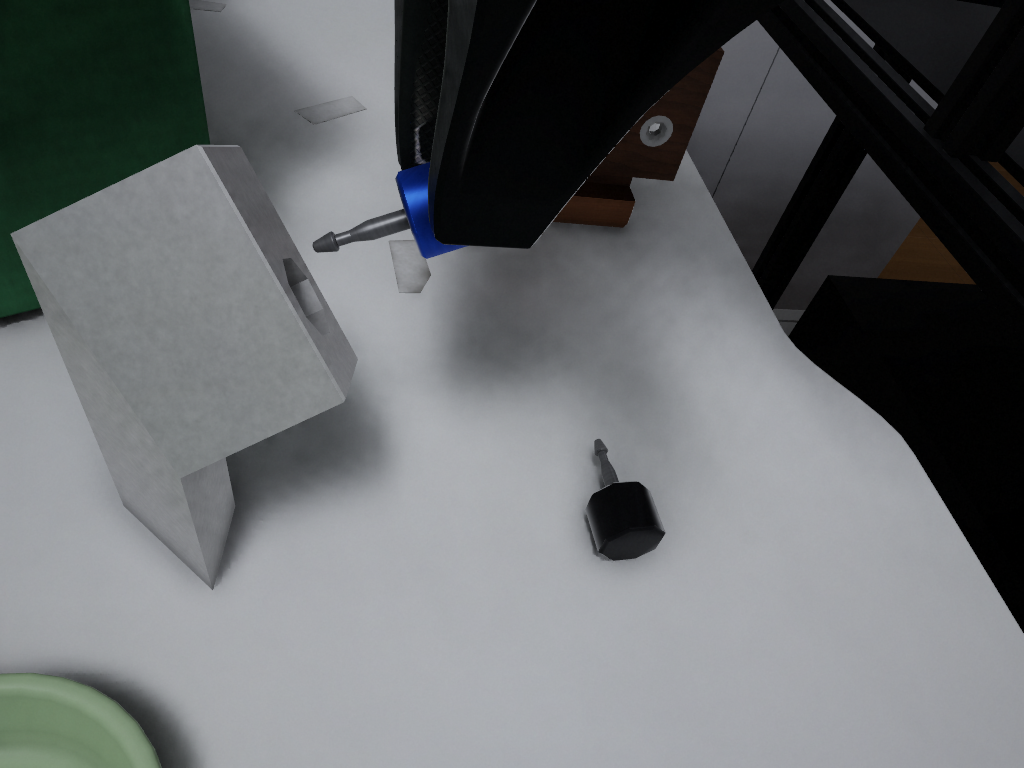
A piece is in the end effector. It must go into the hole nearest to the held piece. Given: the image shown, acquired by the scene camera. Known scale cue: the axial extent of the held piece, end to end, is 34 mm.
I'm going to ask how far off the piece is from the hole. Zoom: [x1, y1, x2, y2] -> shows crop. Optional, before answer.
[220, 170, 530, 480]
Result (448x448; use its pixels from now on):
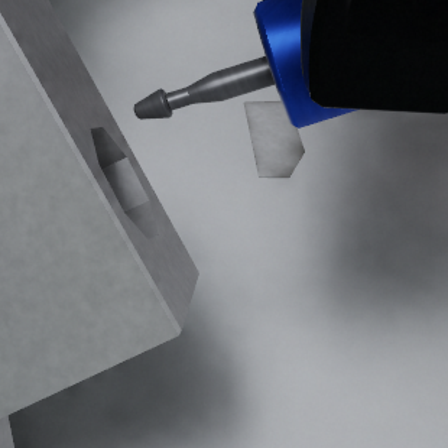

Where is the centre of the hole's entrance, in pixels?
(125, 183)

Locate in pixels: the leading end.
(135, 112)

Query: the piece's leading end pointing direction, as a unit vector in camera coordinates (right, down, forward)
[-0.95, 0.30, -0.02]

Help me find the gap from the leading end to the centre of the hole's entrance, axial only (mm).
5

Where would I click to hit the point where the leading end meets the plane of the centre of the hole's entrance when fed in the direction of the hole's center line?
(102, 128)

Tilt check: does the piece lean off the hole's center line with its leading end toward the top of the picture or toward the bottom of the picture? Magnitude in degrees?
7.6 degrees up

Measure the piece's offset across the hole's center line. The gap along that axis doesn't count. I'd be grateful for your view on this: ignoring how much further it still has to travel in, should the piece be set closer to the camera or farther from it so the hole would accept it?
closer

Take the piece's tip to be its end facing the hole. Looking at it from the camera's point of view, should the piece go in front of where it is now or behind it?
front
